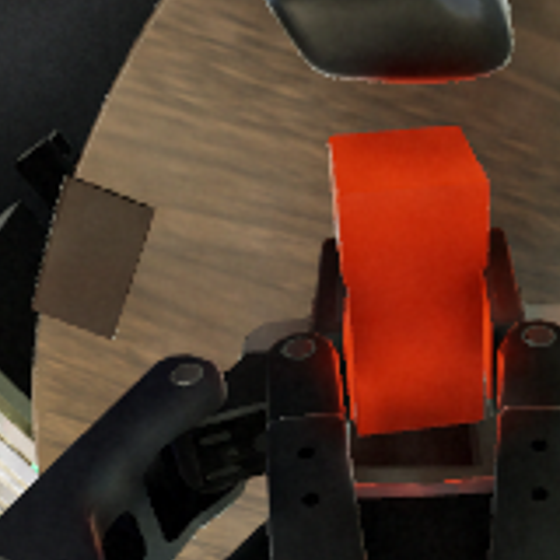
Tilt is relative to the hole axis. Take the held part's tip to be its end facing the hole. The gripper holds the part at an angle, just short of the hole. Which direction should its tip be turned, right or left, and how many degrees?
Left, 3 degrees
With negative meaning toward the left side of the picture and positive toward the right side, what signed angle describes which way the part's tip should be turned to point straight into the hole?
-3°
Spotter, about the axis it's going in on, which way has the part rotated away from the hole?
Counterclockwise
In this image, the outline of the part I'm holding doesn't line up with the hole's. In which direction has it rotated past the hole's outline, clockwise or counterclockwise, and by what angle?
Counterclockwise, 7°.
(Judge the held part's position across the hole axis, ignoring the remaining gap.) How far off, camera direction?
9 mm too far from the camera.
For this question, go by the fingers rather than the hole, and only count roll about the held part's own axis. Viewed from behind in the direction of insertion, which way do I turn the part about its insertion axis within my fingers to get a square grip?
Clockwise
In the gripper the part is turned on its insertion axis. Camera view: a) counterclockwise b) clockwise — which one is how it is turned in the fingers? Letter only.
a
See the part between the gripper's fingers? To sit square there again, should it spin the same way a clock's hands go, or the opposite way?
It should spin the same way as a clock's hands, by 7°.
